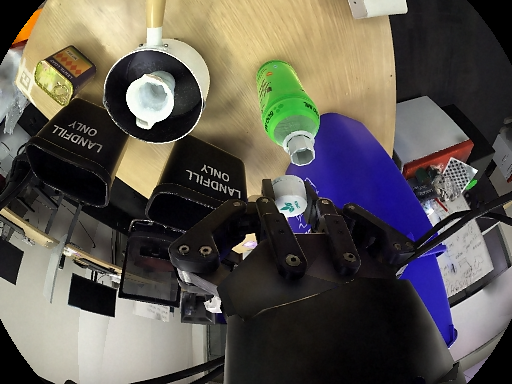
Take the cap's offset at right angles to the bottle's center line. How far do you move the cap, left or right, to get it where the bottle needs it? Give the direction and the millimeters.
20.0 mm right

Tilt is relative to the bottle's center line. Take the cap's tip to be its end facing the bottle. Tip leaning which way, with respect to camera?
Away from the camera.
